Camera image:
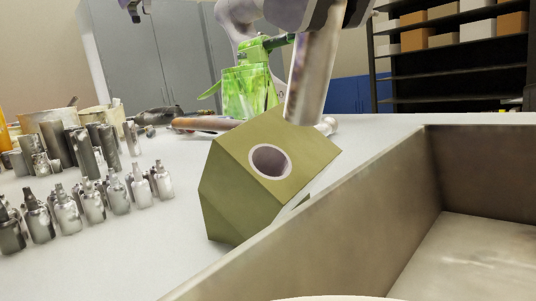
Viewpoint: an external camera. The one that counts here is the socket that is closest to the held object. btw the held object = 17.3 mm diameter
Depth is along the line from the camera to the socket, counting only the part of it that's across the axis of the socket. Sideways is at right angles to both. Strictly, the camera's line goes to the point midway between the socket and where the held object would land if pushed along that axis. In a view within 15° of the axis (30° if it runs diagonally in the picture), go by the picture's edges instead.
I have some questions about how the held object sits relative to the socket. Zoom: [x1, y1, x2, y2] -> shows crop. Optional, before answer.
[180, 0, 430, 250]
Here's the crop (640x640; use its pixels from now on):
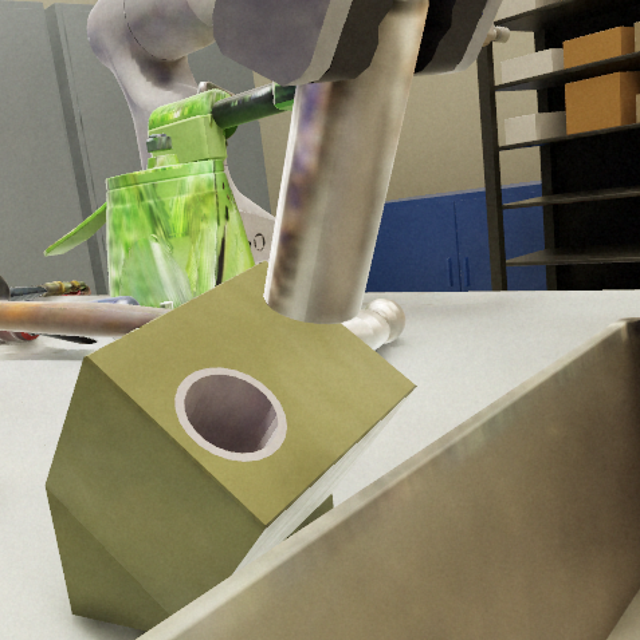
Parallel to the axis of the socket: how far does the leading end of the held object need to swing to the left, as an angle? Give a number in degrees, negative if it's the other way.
17.9
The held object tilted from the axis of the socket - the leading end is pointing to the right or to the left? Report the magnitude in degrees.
right, 17.9°
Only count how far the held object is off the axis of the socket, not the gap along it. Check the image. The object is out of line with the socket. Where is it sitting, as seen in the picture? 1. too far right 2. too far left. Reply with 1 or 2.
1
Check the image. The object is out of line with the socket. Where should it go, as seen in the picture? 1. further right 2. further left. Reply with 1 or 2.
2
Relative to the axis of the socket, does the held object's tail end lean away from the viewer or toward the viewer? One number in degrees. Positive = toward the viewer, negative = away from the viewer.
-13.0
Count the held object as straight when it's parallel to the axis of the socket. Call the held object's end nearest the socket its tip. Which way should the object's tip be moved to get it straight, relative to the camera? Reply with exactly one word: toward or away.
away
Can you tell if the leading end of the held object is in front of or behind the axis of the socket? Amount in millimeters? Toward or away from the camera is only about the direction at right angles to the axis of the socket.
behind, 8 mm
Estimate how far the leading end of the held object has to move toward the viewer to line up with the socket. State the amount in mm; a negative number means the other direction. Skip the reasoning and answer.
8
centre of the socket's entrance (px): x=231, y=412
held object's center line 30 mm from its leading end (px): x=343, y=130
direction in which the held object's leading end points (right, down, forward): [-0.12, 0.87, 0.49]
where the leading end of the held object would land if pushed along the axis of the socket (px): x=258, y=395
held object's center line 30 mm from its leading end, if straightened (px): x=393, y=162
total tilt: 22.0°
